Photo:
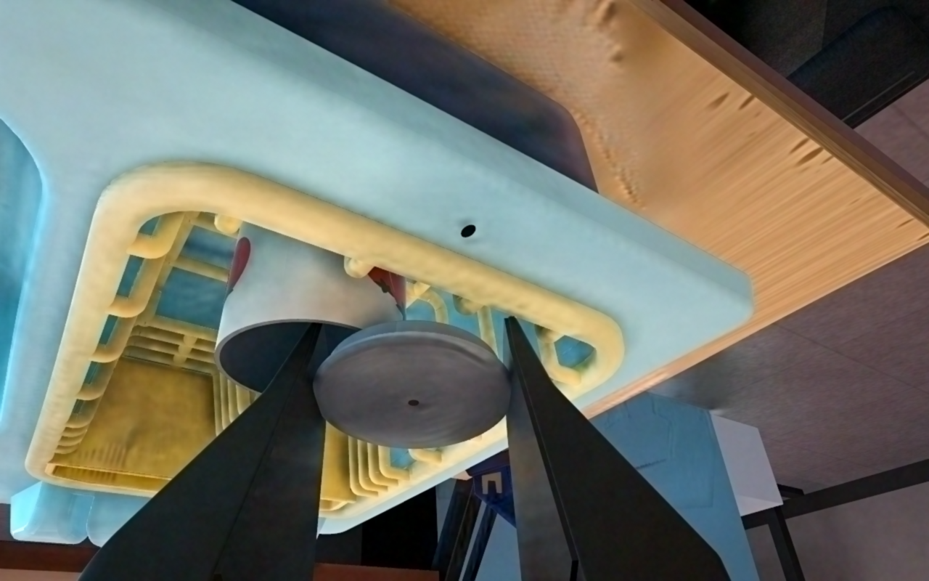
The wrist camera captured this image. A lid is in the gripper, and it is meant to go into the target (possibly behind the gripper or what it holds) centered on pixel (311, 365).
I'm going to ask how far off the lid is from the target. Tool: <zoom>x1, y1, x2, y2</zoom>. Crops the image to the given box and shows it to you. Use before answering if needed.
<zoom>100, 11, 670, 581</zoom>
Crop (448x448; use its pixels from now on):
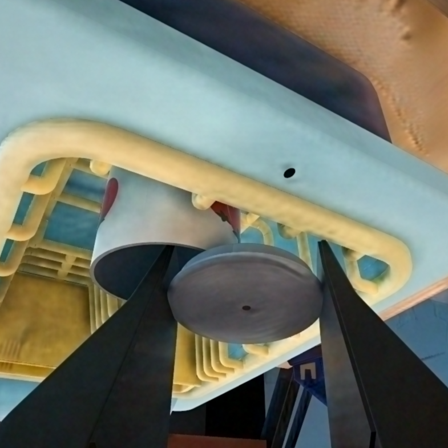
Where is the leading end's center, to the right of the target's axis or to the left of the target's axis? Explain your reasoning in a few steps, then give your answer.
Leading end at (247, 286), target at (166, 278)
Gap along the axis ≈ 4.2 mm
Pushed straight in, it lands at (247, 273)
Its miss has a component of 80.6 px right
Scale that way ≈ 3.3 px/mm
Offset = 80.6 / 3.3 = 24.4 mm
Answer: right
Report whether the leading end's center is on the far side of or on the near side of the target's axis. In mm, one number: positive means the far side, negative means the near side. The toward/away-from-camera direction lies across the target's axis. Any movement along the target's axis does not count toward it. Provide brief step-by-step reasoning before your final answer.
Leading end at (247, 286), target at (166, 278)
Gap along the axis ≈ 4.2 mm
Pushed straight in, it lands at (247, 273)
Its miss has a component of 6.7 px to the near side
Scale that way ≈ 1.53 px/mm
Offset = 6.7 / 1.53 = 4.4 mm
Answer: -4.4
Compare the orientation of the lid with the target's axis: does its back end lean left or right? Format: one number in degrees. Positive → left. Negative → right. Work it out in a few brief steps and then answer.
Leading end at (247, 286)
10 mm back along its center line: (246, 314)
If it were straight, that would be at (247, 317)
The difference has a component of 1.5 px left
At about 3.45 px/mm, that's 1.5 / 3.45 = 0.4 mm
Its back end leans asin(0.4 / 10) = 2° that way, so its leading end points right
Answer: 2
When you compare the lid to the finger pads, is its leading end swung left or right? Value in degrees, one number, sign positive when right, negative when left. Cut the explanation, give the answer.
0
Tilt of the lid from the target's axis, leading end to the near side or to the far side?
far side
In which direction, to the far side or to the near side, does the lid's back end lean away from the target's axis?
near side
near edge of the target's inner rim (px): (162, 242)
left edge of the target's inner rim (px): (94, 276)
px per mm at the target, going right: 3.3
